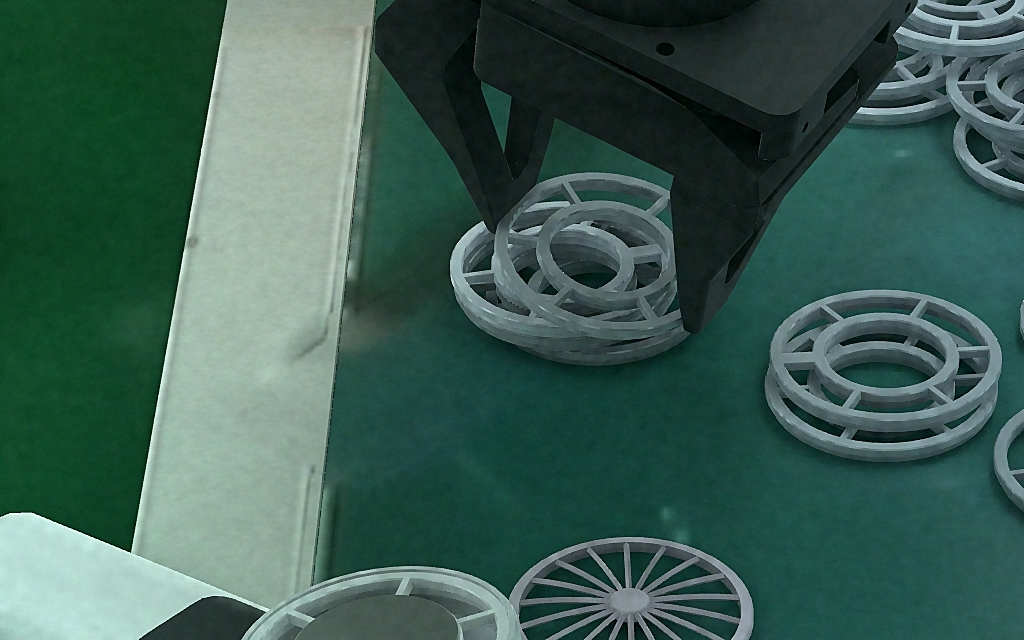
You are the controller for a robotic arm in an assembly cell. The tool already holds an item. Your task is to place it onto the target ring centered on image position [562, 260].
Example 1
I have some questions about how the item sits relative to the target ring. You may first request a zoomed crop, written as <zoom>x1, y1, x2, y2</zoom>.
<zoom>470, 100, 960, 590</zoom>
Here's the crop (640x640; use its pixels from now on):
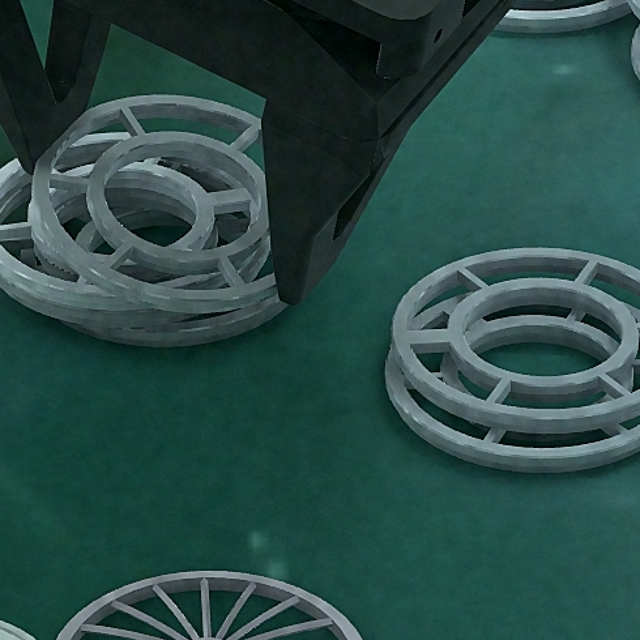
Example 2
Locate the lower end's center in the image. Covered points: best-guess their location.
(178, 213)
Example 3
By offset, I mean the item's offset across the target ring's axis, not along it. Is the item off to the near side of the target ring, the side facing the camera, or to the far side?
near
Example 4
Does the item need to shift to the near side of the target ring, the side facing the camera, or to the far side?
far
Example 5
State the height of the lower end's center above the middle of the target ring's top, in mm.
7.7 mm
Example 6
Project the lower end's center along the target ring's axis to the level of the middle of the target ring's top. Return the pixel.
(179, 249)
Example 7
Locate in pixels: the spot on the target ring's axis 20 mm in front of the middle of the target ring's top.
(118, 114)
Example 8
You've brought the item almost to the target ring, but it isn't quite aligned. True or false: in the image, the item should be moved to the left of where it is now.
True
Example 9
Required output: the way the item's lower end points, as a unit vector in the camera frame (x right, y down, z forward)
[-0.11, 0.71, 0.69]
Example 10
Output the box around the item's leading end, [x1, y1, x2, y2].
[35, 115, 320, 314]
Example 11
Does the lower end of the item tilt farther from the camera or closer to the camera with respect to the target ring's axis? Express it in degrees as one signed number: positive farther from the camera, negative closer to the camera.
10
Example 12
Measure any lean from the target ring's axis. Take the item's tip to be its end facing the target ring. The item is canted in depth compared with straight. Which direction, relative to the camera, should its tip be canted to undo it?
Toward the camera
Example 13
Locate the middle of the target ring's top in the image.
(120, 209)
